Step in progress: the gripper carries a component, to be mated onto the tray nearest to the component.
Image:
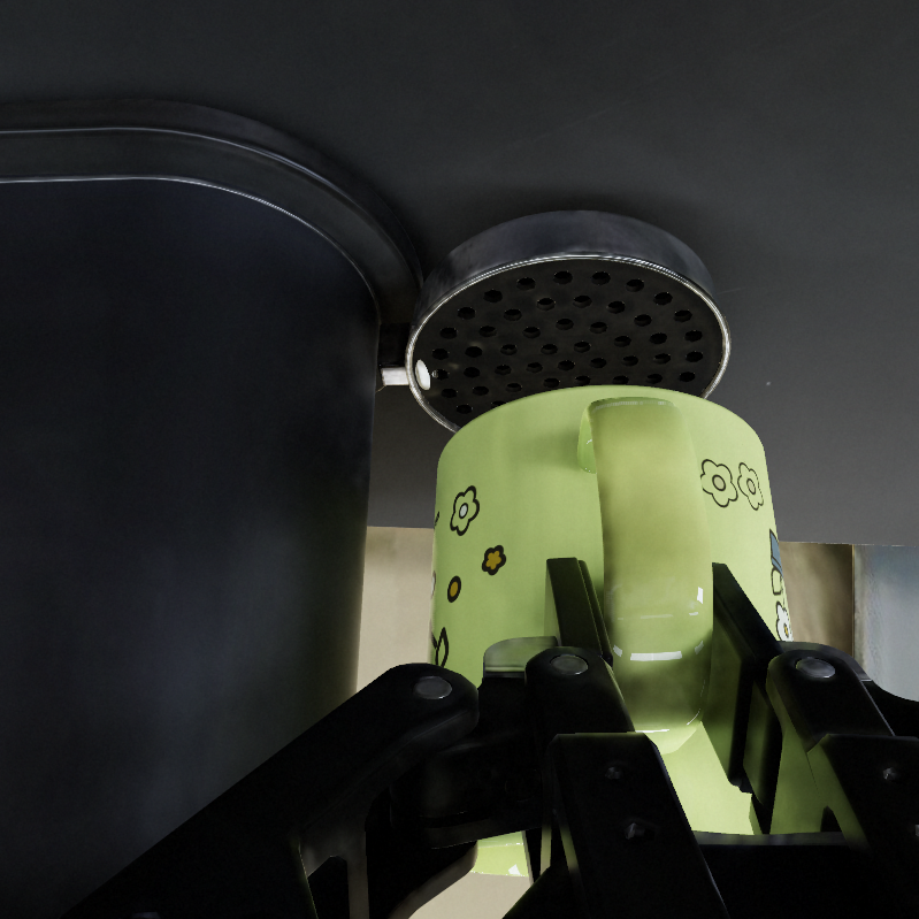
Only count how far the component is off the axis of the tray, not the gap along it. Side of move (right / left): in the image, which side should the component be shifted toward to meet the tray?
Left
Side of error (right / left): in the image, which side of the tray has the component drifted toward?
Right
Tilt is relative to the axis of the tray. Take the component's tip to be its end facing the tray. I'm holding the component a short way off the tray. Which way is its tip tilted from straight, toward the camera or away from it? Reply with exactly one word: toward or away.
toward
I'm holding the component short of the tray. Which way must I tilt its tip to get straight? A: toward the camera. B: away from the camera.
B
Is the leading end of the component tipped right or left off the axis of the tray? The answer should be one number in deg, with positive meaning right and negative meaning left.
1.5
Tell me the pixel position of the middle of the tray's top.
(553, 370)
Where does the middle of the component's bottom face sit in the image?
(598, 470)
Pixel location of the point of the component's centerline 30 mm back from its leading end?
(602, 578)
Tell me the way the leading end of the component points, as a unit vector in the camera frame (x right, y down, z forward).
[0.01, -0.90, 0.45]
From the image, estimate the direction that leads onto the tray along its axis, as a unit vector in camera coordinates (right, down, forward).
[-0.01, -0.88, 0.48]
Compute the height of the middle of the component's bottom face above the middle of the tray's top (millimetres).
33.3 mm
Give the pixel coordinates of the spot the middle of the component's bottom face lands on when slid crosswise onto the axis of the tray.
(557, 474)
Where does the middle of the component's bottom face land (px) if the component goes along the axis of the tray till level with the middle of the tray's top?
(590, 366)
